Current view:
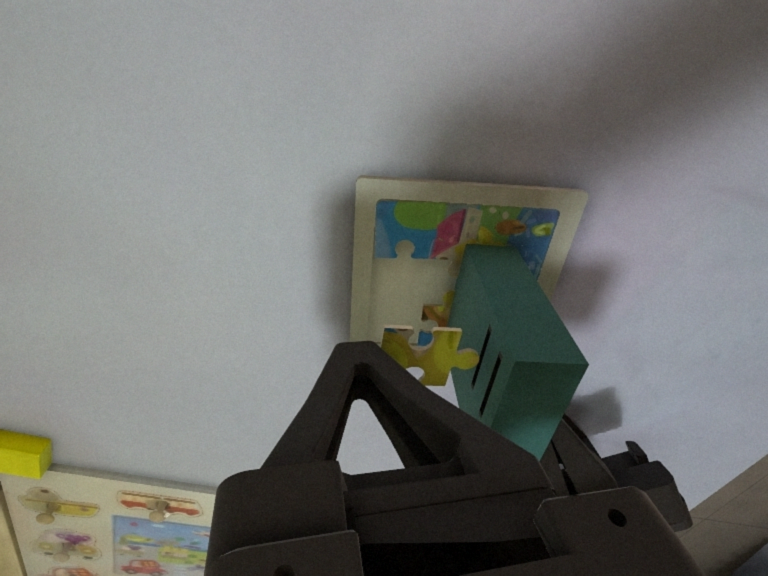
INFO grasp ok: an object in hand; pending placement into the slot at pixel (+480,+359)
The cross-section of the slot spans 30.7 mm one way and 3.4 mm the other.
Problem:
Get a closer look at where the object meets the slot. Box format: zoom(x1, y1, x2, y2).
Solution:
zoom(360, 280, 540, 460)
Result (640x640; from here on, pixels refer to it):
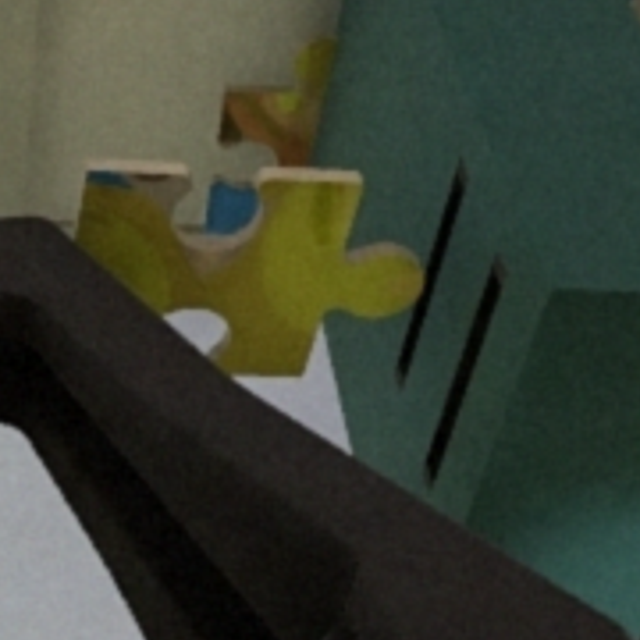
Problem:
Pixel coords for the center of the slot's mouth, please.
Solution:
(429, 281)
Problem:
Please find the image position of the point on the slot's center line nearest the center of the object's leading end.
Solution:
(397, 279)
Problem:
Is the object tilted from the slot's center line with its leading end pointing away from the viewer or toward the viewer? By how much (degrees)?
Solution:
Away, 4.0 deg
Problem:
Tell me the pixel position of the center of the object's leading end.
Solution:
(420, 282)
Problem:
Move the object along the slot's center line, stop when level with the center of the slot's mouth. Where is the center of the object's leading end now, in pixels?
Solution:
(453, 283)
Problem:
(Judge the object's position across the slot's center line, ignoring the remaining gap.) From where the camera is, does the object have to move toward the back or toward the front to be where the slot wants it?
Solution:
back
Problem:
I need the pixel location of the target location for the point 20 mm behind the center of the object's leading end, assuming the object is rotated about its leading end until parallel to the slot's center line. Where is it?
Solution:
(242, 273)
